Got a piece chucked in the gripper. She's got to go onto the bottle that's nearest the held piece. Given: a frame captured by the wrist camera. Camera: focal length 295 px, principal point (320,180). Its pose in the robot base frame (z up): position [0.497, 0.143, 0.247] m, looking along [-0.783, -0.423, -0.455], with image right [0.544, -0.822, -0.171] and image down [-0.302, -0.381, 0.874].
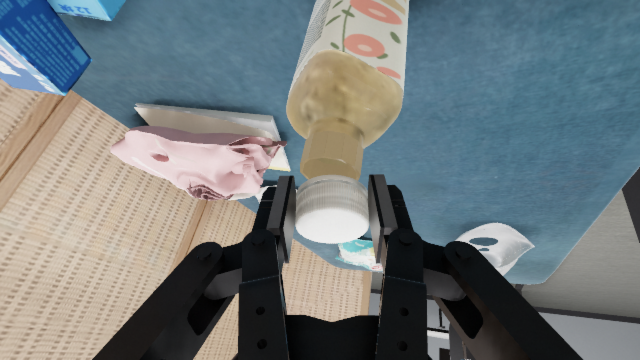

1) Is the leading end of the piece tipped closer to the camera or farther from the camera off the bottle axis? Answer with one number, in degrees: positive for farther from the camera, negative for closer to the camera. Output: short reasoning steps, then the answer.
If it were straight, the piece would be seen about 66° from end-on
It's seen about 56° from end-on
Its tail end leans 66 - 56 = 10° closer to the camera, so its leading end points farther from the camera
Answer: 10
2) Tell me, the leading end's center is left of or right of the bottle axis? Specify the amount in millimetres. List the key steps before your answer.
Leading end at (331,196), bottle at (329,173)
Gap along the axis ≈ 10.1 mm
Pushed straight on, it lands at (334,179)
Its miss has a component of 6.2 px right
Scale that way ≈ 1.88 px/mm
Offset = 6.2 / 1.88 = 3.3 mm
Answer: 3.3 mm right
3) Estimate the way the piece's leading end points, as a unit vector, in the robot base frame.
[-0.23, 0.03, -0.97]
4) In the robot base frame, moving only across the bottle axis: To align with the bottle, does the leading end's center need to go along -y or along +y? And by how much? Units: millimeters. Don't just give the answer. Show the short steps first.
Move right ≈ -3.3 mm, along [0.51, -0.86, 0.00]
Move farther from the camera ≈ -6.5 mm, along [-0.86, -0.51, 0.00]
y: -3.3 × -0.86 + -6.5 × -0.51 = 6.2 mm
Answer: 6.2 mm +y
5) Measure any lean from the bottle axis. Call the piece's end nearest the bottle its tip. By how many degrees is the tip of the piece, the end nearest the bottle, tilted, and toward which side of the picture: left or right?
8° to the left
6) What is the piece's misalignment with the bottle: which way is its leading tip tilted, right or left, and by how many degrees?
Left, 8 degrees
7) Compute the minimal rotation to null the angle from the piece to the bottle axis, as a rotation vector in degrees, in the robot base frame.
[-2, -13, 0]
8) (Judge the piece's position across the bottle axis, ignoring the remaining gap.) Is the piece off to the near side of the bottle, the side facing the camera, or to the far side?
far
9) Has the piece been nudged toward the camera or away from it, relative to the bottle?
Away from it
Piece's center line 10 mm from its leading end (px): (331,213)
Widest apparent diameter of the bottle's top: 61 px
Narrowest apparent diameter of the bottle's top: 29 px
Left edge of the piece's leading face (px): (295,194)
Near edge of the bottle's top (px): (332,157)
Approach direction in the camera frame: [0.17, -0.87, 0.46]
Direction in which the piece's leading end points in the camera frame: [0.02, -0.79, 0.61]
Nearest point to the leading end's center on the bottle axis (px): (326,190)
